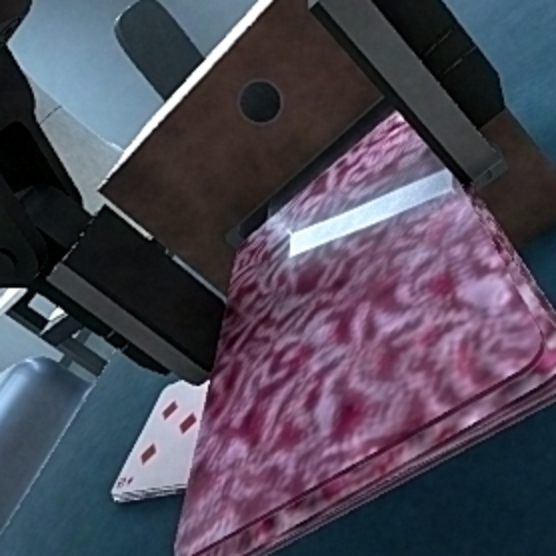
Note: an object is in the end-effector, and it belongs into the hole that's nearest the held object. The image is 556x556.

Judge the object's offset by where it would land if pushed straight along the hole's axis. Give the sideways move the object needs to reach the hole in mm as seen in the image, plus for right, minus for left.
+1 mm
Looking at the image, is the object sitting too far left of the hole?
Yes
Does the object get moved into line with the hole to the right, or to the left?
right
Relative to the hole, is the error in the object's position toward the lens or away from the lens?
Toward the lens
